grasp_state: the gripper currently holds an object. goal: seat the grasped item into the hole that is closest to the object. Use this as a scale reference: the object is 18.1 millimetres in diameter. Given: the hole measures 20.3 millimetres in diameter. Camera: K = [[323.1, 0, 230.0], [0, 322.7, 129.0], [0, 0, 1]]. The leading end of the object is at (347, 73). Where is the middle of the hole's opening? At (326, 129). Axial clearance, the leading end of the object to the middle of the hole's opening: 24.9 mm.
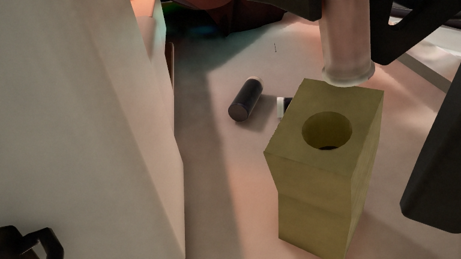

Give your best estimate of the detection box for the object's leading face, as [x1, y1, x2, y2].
[322, 59, 375, 88]
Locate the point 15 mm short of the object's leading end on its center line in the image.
(345, 36)
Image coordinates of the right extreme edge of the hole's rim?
(352, 128)
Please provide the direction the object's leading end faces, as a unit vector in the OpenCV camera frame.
[0.29, 0.72, 0.63]
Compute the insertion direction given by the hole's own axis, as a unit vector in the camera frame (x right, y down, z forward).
[0.28, 0.61, 0.74]
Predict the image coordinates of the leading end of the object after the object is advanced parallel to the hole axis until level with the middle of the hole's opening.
(348, 116)
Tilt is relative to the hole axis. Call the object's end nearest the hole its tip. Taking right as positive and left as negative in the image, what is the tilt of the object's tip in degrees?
2°
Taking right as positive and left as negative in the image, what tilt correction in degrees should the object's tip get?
-2°
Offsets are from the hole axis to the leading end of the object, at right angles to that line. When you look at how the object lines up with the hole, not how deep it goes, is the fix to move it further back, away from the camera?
No
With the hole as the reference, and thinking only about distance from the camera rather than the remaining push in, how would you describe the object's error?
Further from the camera than the target
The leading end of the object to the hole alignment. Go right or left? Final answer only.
Left
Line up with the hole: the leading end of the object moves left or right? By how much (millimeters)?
9.2 mm left
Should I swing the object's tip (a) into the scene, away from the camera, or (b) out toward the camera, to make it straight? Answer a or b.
a
